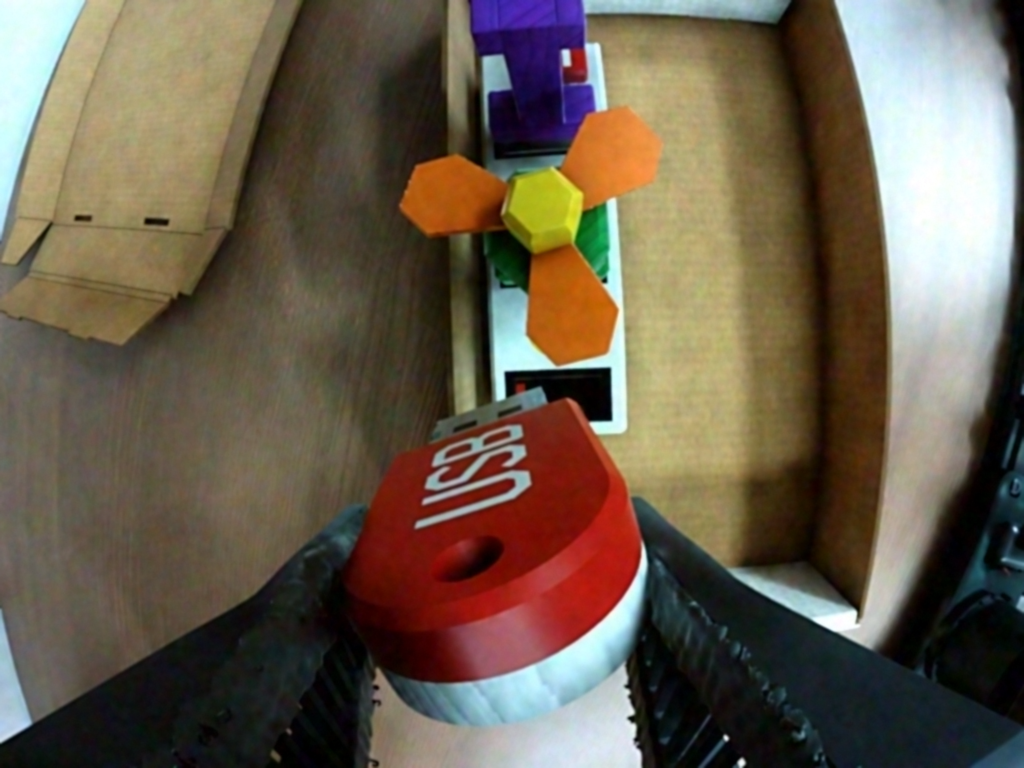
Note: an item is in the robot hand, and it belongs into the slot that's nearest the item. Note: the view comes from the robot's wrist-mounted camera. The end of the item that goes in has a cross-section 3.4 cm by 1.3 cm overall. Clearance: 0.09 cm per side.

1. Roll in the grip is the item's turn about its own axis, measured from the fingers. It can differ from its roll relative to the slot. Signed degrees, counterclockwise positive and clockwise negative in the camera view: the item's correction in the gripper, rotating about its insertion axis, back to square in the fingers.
-18°
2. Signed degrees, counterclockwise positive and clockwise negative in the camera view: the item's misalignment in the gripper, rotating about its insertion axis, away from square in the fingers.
18°
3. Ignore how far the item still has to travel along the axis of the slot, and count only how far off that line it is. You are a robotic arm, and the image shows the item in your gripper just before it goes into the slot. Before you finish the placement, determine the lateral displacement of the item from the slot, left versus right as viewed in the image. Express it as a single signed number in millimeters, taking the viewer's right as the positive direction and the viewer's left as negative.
-18.3 mm
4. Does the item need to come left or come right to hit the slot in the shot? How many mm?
Right, 18.3 mm
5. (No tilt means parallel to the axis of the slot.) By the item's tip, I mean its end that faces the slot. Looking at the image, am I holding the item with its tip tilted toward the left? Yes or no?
Yes
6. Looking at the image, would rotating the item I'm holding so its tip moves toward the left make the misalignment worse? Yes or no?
Yes
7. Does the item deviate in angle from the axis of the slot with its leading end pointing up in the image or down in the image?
Up
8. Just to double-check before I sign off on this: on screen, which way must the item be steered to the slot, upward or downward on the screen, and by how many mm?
Upward, 3.2 mm
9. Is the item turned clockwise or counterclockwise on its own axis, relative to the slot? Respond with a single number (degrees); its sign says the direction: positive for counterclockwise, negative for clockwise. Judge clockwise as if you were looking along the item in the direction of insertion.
16
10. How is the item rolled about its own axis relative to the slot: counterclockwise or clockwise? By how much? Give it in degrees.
Counterclockwise, 16 degrees
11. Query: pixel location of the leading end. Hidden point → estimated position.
(495, 421)
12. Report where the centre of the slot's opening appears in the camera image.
(558, 396)
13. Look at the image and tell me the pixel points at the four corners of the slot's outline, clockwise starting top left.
(508, 375), (606, 371), (608, 417), (511, 420)
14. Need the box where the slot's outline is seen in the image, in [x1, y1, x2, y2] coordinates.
[508, 371, 608, 420]
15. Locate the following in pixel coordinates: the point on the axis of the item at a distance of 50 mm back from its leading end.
(495, 486)
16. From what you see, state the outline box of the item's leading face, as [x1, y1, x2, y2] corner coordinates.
[437, 385, 552, 456]
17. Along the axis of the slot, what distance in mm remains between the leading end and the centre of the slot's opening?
Can't tell exactly from nearly end-on: probably 45 to 67 mm. A side view would settle it.
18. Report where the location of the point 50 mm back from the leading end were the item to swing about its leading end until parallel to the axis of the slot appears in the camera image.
(461, 456)
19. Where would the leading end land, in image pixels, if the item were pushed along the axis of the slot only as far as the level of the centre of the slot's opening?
(512, 403)
